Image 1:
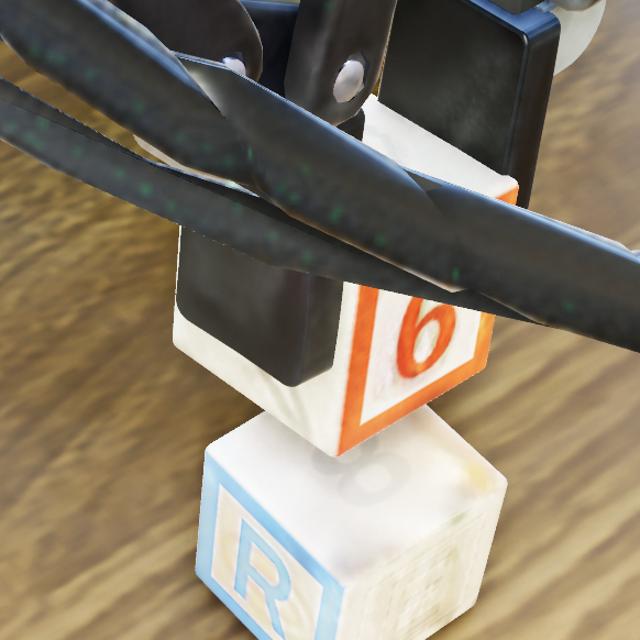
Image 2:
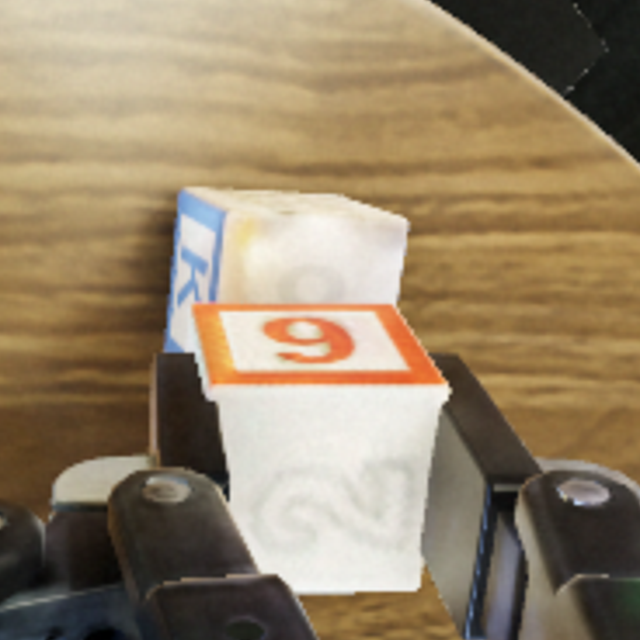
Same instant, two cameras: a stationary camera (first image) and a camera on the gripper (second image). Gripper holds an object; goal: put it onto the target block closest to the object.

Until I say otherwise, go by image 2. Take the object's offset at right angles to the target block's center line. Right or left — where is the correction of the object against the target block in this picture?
Right

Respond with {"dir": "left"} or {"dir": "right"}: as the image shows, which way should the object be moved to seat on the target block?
{"dir": "right"}

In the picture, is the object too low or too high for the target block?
It's too low in the picture.

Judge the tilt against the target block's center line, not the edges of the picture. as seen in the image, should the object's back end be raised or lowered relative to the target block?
it should be raised.

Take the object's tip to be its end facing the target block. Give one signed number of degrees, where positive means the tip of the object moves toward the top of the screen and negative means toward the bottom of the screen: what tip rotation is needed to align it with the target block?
-7

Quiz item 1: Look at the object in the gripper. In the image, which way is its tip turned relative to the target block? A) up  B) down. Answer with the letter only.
A

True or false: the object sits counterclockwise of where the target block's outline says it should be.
True.

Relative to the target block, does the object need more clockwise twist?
Yes.

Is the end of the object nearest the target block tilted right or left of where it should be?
right

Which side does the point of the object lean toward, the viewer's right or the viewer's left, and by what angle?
The viewer's right, 9°
